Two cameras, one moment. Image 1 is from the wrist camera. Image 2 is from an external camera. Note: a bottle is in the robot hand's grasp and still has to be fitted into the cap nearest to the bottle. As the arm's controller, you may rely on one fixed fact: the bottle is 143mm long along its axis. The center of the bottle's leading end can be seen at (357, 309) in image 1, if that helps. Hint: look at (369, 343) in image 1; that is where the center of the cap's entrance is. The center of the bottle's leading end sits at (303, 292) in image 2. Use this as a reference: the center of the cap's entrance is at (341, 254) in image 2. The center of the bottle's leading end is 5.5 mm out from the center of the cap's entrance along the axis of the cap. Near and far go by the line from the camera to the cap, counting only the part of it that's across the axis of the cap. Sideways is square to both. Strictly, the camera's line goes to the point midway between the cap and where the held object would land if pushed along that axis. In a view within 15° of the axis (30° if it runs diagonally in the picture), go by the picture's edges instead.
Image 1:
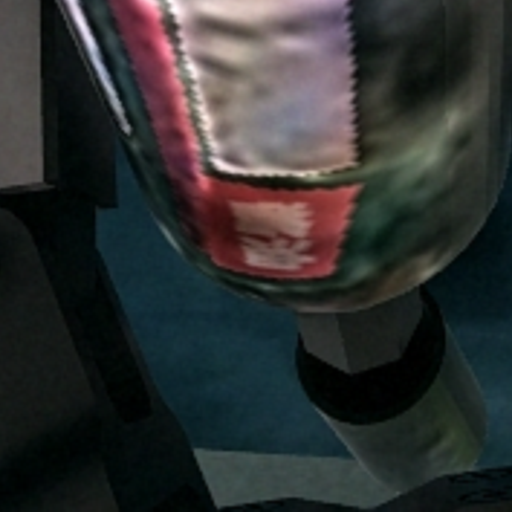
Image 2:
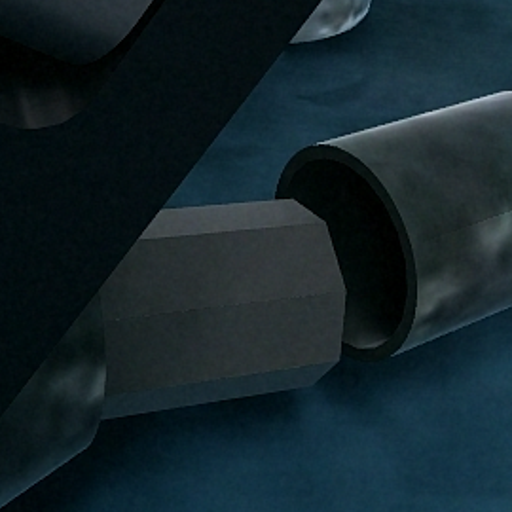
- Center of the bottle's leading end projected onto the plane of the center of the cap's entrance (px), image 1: (366, 324)
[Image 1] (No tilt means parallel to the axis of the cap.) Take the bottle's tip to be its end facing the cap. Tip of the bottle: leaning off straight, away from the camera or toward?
Away
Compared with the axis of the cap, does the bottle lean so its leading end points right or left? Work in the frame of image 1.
Left
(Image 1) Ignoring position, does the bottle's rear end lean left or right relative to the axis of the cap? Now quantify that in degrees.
Right, 10°
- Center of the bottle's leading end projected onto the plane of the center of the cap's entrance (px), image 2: (338, 279)
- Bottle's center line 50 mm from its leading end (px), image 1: (327, 143)
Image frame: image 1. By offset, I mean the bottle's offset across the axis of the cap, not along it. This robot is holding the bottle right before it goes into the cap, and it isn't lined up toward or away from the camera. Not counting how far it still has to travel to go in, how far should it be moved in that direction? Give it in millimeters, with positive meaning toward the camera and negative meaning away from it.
+3.2 mm
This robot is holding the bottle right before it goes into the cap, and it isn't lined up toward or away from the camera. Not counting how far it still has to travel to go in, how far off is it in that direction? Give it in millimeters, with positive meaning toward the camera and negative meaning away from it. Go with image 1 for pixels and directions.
-3.2 mm
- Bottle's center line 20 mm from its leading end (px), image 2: (143, 311)
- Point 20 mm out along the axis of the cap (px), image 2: (202, 302)
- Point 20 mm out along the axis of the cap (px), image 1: (331, 286)
